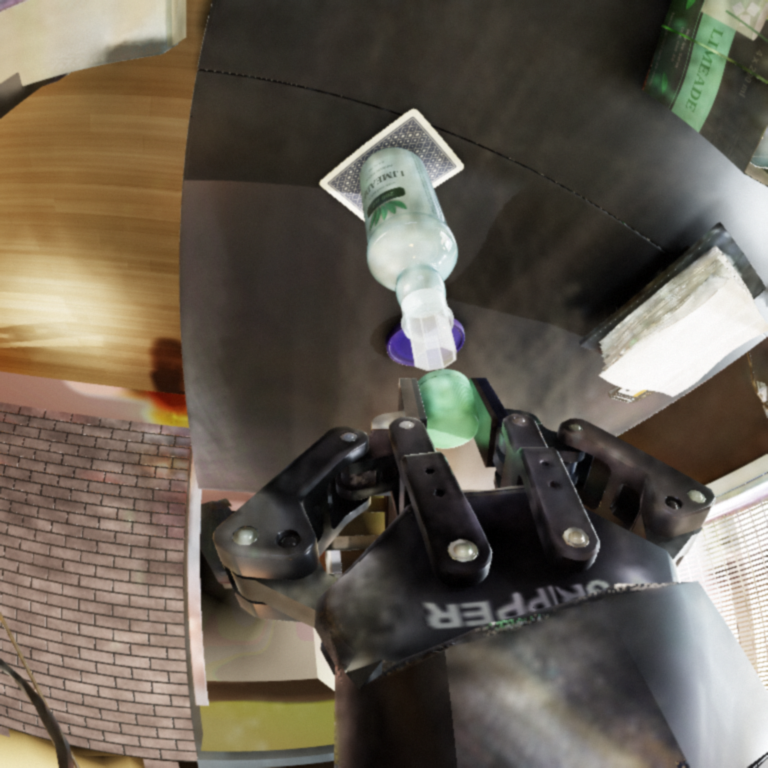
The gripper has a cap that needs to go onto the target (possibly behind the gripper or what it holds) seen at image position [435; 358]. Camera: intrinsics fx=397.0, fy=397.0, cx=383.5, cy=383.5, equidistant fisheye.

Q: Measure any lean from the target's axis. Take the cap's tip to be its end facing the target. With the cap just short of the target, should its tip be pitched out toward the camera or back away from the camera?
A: Out toward the camera
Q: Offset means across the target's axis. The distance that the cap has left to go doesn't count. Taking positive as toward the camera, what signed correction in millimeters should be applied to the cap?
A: +1.9 mm
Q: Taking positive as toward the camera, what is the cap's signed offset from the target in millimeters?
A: -1.9 mm
